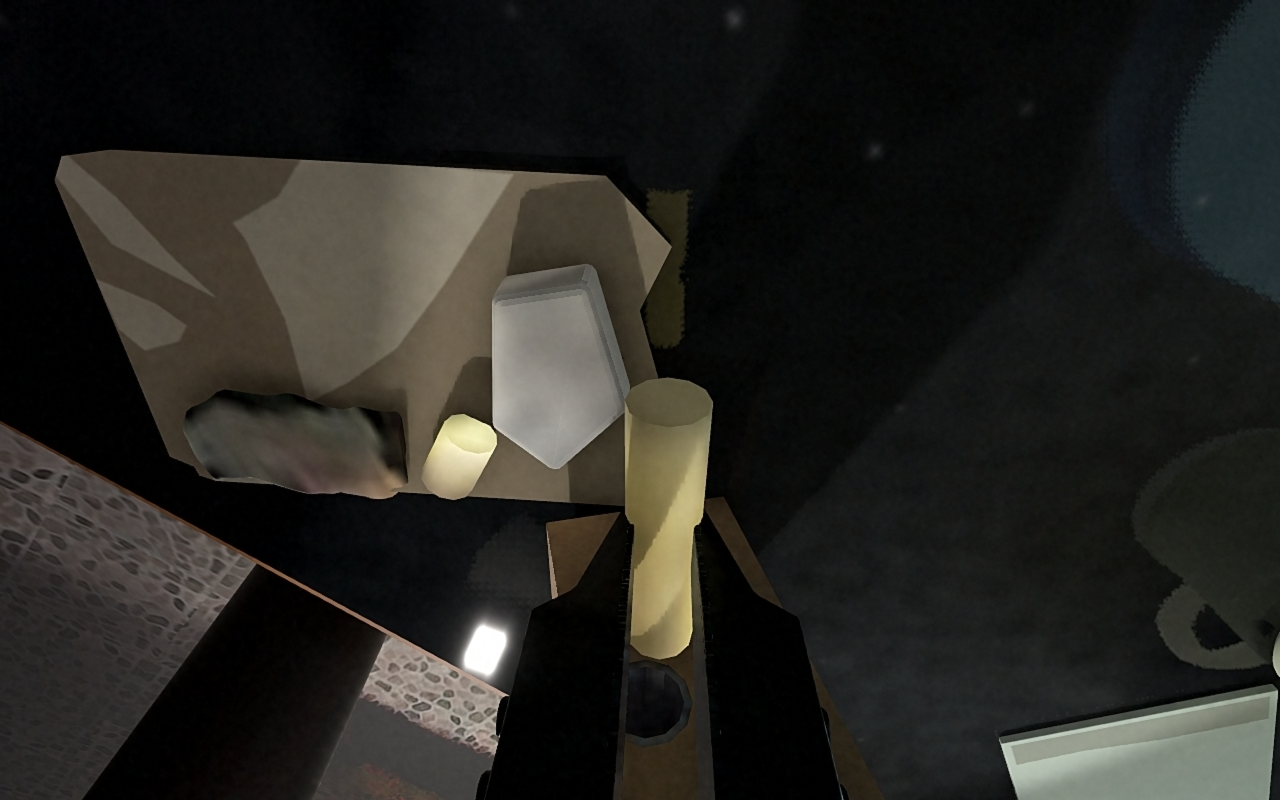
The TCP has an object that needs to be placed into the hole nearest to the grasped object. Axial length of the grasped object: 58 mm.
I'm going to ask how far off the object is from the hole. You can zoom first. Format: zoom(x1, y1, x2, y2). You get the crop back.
zoom(390, 330, 850, 790)
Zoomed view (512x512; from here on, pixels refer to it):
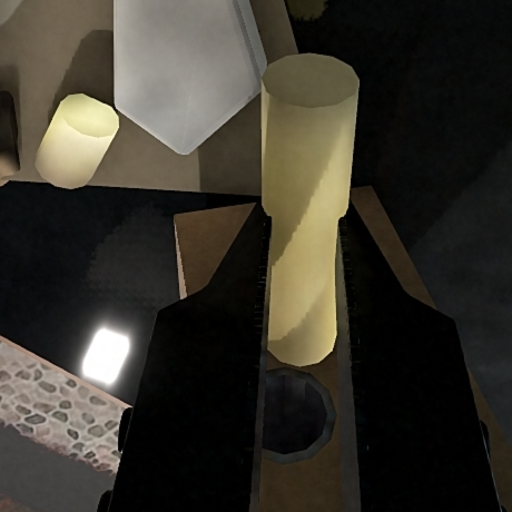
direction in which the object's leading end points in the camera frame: [-0.01, 0.83, 0.56]
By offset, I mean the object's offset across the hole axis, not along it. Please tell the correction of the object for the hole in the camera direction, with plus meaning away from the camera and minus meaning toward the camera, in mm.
-3.0 mm
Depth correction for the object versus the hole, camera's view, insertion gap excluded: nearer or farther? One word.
nearer
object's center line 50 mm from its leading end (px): x=308, y=124
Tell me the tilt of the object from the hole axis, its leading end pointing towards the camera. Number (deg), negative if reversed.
-2
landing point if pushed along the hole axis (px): x=295, y=399
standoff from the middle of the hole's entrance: 20.9 mm
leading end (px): x=299, y=333
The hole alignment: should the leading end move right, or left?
left
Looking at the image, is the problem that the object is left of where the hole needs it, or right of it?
It's right of it.
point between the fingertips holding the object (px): x=304, y=199
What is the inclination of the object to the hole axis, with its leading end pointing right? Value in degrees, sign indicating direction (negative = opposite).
1
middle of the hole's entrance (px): x=284, y=412
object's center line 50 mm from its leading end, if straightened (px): x=312, y=117
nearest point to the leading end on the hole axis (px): x=287, y=345
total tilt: 2°
